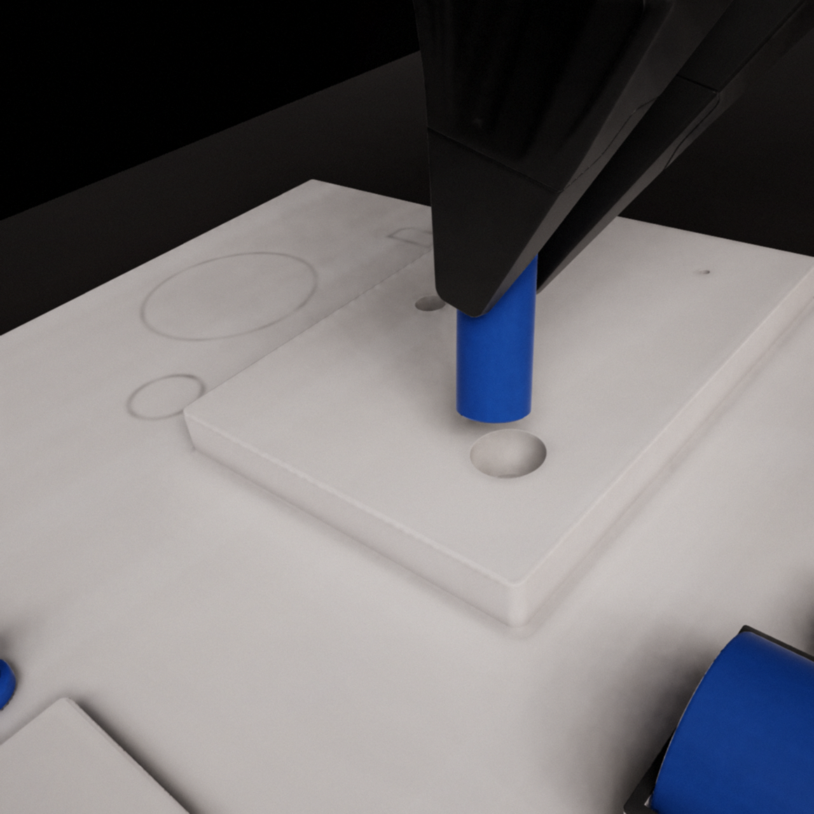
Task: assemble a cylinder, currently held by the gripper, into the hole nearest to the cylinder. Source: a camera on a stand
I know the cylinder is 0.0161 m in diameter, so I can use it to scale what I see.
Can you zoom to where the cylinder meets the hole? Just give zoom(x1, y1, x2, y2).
zoom(390, 270, 670, 550)
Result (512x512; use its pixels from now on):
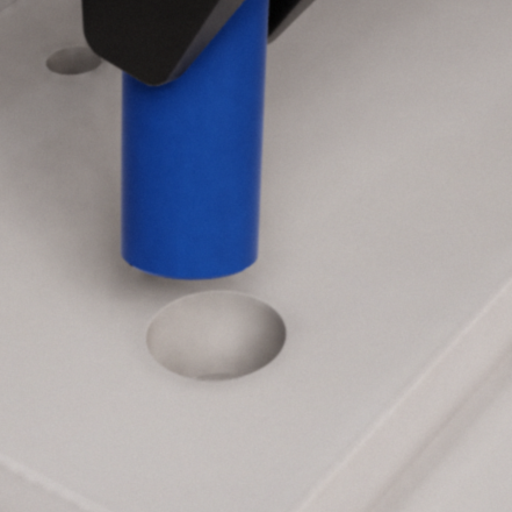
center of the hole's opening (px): [215, 333]
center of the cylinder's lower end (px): [188, 256]
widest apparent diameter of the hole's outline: 137 px
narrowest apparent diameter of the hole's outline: 87 px
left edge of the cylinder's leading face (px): [120, 255]
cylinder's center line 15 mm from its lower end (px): [191, 133]
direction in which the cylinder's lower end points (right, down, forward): [0.01, 0.94, 0.35]
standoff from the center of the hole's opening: 12.1 mm
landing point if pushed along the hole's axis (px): [194, 335]
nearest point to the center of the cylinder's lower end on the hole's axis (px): [210, 253]
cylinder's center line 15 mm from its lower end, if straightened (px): [180, 148]
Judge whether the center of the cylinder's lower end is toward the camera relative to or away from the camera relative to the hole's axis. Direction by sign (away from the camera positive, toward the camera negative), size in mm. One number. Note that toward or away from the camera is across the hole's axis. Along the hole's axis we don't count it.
-0.2
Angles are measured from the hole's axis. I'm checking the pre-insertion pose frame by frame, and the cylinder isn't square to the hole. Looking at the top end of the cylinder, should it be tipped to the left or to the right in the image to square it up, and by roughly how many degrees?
To the left, about 5°
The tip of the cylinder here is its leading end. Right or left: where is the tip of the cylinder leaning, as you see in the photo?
left
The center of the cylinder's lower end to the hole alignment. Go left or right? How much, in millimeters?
2.5 mm right
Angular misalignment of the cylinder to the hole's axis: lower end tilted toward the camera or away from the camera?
toward
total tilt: 16°
